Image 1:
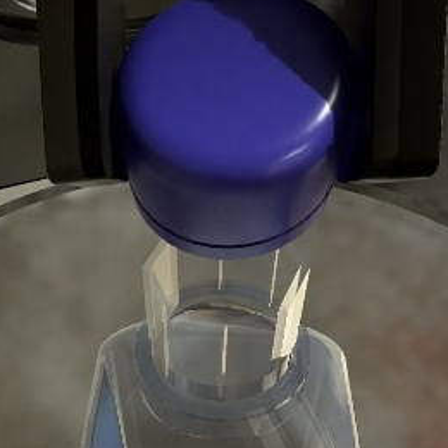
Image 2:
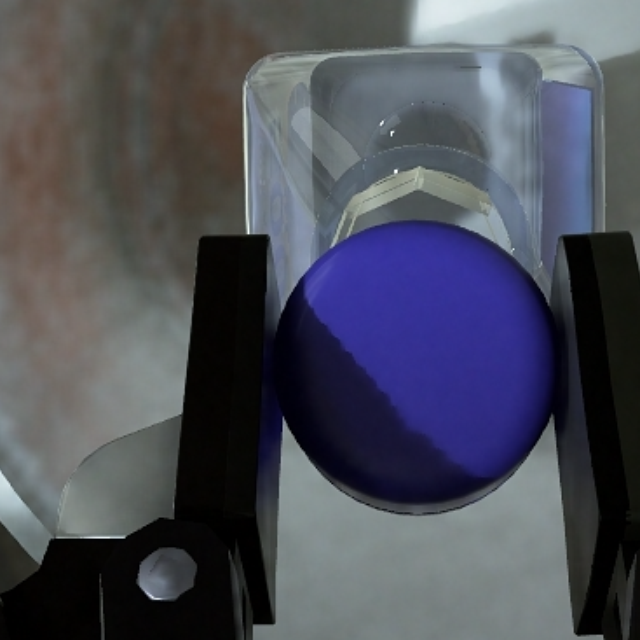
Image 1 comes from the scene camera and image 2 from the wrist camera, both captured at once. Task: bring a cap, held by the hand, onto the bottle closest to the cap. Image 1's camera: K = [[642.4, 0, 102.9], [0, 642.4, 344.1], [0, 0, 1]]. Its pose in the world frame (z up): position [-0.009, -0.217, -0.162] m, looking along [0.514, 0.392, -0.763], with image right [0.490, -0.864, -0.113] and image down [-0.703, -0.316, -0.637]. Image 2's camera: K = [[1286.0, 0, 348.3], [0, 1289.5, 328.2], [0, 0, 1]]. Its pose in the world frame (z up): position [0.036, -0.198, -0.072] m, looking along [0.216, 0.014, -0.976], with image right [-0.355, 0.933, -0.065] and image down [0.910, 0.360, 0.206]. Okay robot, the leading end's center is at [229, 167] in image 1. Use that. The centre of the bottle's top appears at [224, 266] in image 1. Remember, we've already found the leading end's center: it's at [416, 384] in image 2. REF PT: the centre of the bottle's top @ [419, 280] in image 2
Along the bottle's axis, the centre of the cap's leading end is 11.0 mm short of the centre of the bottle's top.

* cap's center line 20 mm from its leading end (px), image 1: [232, 81]
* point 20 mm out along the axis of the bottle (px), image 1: [228, 159]
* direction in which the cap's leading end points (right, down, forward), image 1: [0.17, 0.29, 0.94]
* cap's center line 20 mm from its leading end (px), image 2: [416, 357]
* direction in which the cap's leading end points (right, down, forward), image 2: [0.05, 0.18, 0.98]
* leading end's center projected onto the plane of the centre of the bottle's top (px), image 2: [417, 363]
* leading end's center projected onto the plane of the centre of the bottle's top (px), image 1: [227, 222]

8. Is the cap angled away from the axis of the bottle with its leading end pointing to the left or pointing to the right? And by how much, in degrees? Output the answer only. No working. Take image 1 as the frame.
right, 1 degree

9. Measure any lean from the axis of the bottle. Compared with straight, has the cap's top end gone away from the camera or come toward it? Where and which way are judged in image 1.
Toward

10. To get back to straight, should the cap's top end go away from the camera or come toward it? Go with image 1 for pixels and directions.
Away

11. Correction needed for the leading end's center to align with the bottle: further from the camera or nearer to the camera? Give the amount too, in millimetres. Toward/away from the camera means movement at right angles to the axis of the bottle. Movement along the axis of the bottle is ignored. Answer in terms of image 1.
nearer, 10.9 mm

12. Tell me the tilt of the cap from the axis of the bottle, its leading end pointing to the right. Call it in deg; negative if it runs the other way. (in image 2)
0
